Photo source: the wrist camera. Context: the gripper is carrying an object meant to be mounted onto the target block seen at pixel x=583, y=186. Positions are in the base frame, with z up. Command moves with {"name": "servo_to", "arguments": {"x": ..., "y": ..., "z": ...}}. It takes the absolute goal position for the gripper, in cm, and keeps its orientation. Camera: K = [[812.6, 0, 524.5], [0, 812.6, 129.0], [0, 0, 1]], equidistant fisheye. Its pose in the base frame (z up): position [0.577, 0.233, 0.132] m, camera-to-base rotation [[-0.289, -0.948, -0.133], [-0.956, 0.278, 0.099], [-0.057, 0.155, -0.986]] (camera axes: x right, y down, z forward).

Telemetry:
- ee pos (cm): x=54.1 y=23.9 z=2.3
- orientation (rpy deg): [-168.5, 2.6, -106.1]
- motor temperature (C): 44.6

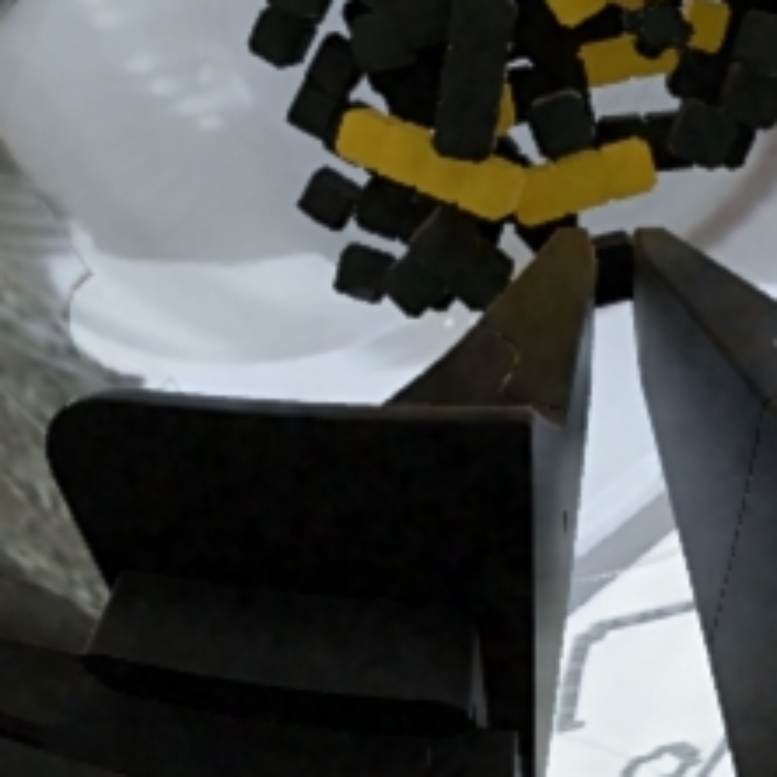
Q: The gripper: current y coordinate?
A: 23.9
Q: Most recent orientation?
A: [-168.5, 2.6, -106.1]
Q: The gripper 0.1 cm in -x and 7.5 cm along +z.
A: {"name": "servo_to", "arguments": {"x": 54.0, "y": 23.9, "z": 9.8}}
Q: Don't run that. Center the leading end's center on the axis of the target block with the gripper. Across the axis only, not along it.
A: {"name": "servo_to", "arguments": {"x": 55.2, "y": 24.0, "z": 2.3}}
